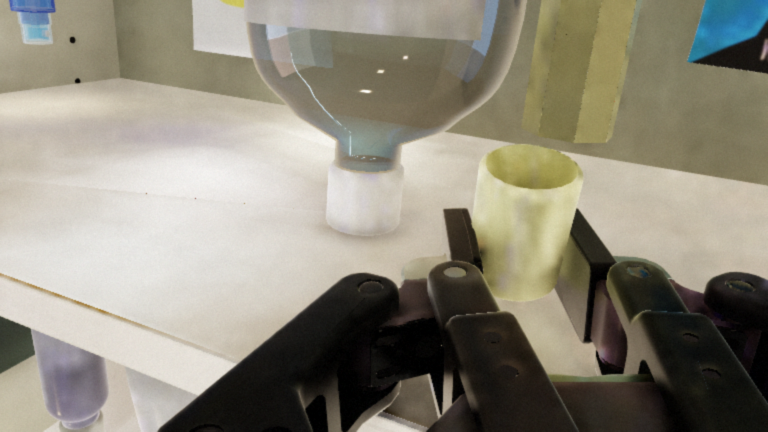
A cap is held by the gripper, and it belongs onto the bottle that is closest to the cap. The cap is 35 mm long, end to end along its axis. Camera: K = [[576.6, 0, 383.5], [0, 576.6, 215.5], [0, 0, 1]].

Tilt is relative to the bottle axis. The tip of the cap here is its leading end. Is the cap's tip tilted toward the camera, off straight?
Yes.

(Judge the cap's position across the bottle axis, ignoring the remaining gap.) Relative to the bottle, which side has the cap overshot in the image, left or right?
Left

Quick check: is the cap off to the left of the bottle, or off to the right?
It's off to the left.

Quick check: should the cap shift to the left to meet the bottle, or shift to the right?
It should shift to the right.
